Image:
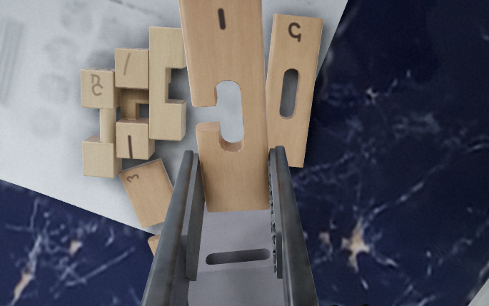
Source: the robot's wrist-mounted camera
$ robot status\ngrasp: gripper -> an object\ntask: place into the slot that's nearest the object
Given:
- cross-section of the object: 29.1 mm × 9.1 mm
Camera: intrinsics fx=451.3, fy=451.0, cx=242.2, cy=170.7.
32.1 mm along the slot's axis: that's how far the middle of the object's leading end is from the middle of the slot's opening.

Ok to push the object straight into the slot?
No. Tilt the object's rear end 14° away from the camera, pivoting on its leading end. Move the object 3 mm left and 15 mm away from the camera. Then guide it straight in.
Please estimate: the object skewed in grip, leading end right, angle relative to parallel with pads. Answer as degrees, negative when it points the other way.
0
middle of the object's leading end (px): [238, 205]
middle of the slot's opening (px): [237, 256]
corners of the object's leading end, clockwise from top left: [207, 201], [270, 198], [271, 210], [205, 213]
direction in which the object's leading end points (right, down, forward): [0.07, 0.86, 0.51]
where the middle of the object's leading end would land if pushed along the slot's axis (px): [246, 269]
